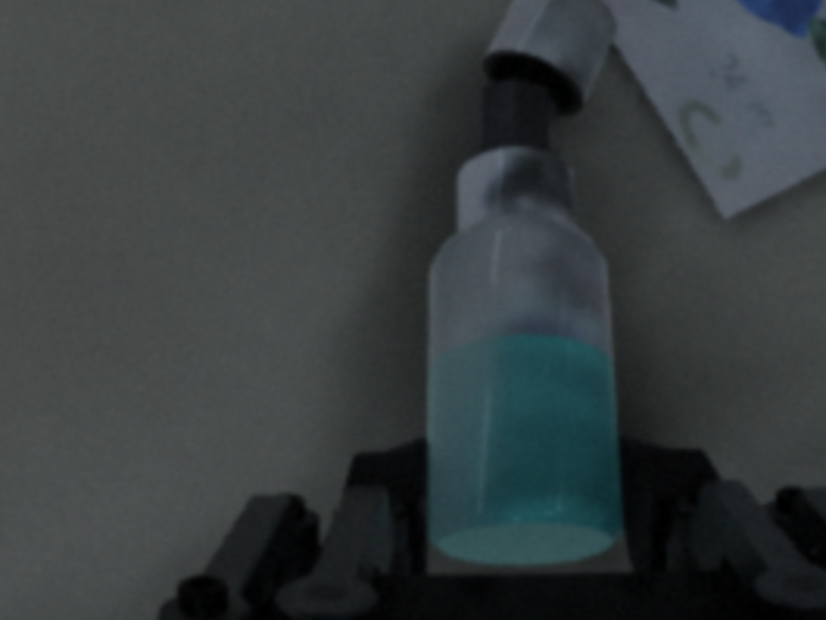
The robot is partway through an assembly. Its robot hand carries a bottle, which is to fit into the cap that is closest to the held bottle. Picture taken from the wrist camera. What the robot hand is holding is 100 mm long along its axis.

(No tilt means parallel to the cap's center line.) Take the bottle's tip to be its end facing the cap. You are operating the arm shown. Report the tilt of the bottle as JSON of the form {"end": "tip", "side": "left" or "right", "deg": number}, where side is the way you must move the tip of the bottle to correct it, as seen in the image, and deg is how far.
{"end": "tip", "side": "right", "deg": 22.4}
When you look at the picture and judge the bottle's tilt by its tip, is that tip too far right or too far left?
The tip is too far left.
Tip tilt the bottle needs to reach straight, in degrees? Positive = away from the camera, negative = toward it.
-12.9°
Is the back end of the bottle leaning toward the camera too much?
Yes
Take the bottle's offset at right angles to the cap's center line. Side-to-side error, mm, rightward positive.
-1.9 mm
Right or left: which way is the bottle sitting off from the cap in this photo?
left
